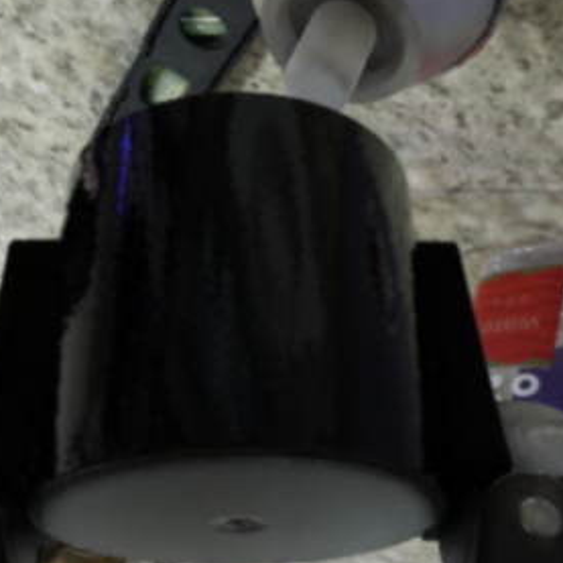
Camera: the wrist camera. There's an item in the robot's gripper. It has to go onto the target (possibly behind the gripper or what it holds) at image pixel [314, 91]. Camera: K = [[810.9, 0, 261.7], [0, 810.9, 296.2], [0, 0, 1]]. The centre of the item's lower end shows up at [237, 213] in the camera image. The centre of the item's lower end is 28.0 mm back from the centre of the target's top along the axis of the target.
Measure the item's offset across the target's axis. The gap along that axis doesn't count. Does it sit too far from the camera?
Yes.

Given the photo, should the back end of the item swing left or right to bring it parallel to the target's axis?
Left
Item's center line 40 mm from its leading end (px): [239, 465]
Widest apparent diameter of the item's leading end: 344 px
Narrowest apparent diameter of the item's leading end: 207 px
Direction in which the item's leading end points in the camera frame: [-0.02, -0.86, 0.50]
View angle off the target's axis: 46.2°
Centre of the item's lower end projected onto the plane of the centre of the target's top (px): [296, 89]
